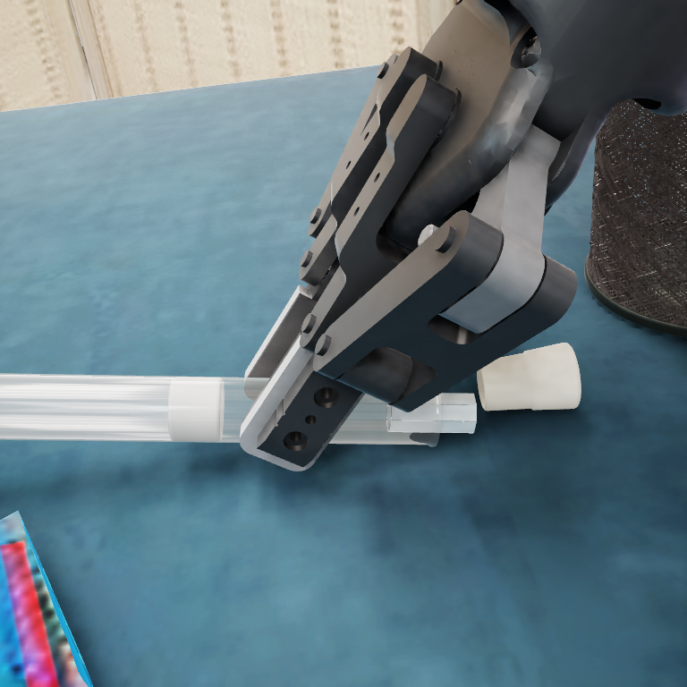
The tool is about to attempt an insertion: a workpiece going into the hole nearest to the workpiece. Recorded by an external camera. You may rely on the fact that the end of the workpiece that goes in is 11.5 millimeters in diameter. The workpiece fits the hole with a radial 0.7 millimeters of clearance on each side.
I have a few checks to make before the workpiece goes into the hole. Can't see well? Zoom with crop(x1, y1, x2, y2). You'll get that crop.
crop(310, 300, 500, 490)
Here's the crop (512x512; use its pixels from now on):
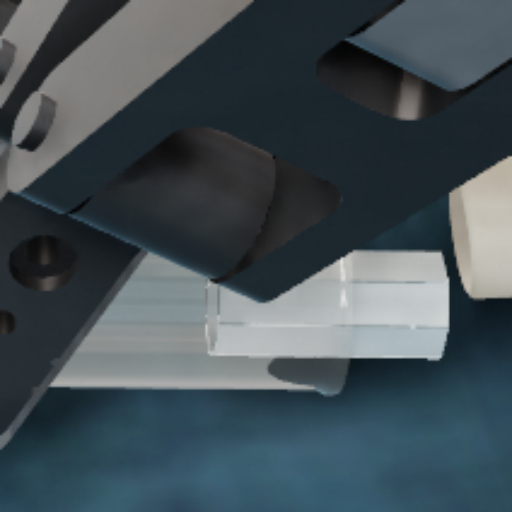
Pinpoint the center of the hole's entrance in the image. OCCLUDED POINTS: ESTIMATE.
(460, 233)
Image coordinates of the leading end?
(436, 305)
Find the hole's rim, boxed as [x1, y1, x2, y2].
[449, 175, 471, 291]
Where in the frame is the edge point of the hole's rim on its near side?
(468, 231)
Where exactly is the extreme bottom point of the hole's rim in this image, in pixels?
(468, 292)
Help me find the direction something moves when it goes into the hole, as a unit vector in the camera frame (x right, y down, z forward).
[0.99, -0.13, -0.02]
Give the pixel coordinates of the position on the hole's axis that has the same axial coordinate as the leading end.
(424, 237)
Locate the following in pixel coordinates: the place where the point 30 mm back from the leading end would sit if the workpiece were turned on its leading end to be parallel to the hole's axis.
(160, 339)
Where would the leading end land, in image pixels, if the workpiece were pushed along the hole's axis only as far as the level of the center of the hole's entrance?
(472, 300)
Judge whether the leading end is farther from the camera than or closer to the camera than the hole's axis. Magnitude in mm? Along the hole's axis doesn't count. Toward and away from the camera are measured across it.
closer, 2.2 mm
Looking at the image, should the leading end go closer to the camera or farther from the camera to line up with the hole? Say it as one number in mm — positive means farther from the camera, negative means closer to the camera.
2.2
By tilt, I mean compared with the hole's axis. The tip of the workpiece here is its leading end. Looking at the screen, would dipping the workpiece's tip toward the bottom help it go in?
No
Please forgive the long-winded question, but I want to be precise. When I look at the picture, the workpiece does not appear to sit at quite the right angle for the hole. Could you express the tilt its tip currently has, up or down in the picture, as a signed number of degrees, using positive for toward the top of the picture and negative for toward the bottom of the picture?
-8°
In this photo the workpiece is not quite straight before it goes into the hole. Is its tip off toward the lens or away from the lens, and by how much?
Away from the lens, 7°
